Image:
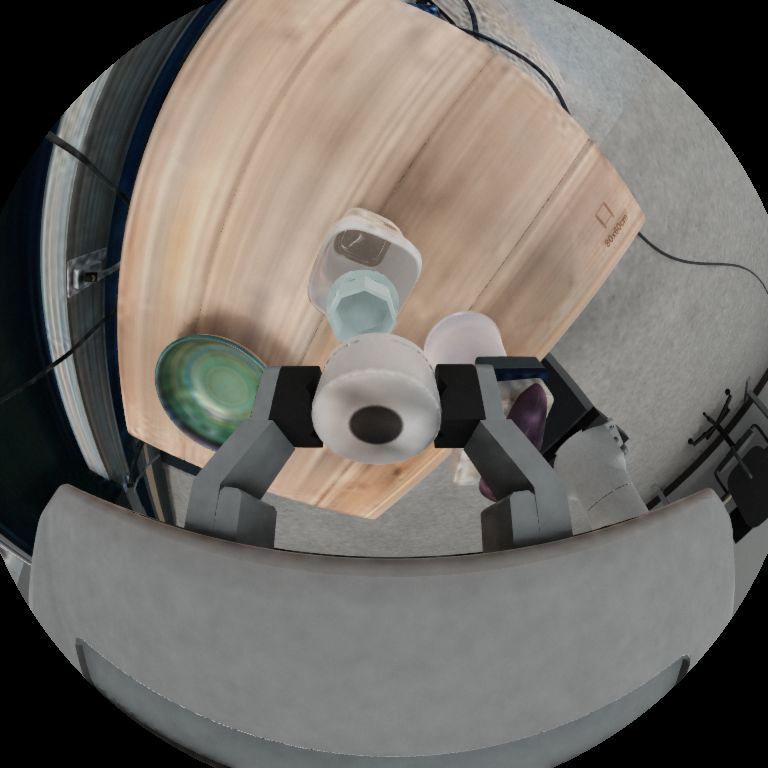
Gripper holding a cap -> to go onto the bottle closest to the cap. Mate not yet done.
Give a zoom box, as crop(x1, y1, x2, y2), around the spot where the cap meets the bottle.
crop(270, 230, 470, 430)
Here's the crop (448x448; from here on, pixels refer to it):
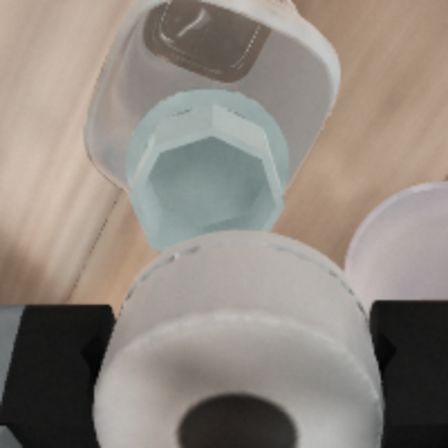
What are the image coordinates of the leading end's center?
(243, 341)
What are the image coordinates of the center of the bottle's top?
(207, 201)
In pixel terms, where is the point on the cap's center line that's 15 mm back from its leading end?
(238, 423)
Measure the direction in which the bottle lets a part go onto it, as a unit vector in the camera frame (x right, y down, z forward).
[-0.06, -0.61, 0.79]
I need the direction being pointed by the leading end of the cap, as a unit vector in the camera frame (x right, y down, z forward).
[0.02, -0.60, 0.80]
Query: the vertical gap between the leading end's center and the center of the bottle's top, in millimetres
34.4 mm
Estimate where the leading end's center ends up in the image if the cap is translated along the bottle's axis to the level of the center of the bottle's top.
(234, 219)
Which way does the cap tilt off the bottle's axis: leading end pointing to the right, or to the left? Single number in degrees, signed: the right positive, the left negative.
4.3
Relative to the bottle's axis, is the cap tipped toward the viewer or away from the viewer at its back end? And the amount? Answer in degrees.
Toward, 0.9°
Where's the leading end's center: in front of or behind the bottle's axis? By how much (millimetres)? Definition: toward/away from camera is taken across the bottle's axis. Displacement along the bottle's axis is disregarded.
Behind, 3.6 mm
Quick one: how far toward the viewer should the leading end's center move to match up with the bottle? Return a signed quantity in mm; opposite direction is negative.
3.6
